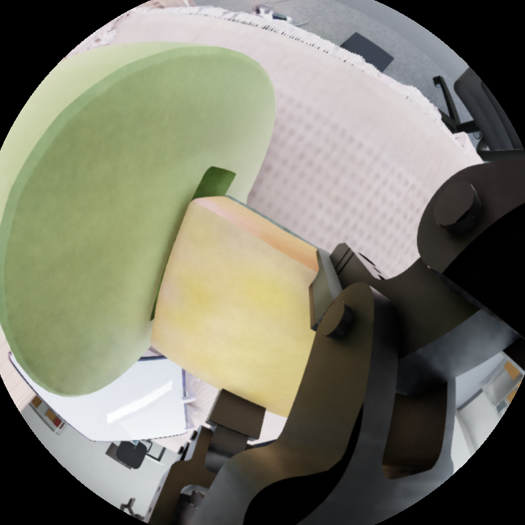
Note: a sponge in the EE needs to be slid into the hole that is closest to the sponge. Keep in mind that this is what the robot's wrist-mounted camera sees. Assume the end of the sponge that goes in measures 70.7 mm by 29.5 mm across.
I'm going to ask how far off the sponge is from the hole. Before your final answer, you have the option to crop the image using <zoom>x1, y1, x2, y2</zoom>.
<zoom>70, 100, 380, 410</zoom>
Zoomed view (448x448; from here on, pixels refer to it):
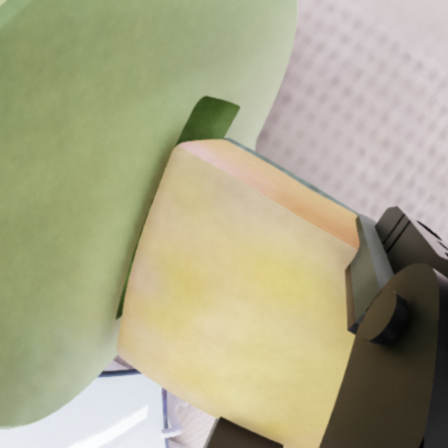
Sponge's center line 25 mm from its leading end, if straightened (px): (233, 302)
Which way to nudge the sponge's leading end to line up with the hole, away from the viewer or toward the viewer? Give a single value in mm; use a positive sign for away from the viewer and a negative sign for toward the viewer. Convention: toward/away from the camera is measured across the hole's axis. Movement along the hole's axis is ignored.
0.8
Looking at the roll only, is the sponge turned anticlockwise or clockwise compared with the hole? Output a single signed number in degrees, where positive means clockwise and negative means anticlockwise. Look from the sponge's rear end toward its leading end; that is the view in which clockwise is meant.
-1
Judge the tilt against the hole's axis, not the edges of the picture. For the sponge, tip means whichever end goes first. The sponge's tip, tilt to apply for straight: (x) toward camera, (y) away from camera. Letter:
x
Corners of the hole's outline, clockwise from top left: (200, 93), (241, 105), (158, 279), (114, 323)
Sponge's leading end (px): (157, 253)
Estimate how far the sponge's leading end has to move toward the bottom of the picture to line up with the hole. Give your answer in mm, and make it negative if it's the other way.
-10.4
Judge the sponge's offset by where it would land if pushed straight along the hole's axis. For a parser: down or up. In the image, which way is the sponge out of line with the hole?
down
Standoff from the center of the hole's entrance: 3.2 mm
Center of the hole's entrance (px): (168, 217)
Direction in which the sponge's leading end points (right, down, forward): [-0.86, -0.52, 0.00]
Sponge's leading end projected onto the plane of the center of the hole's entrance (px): (148, 247)
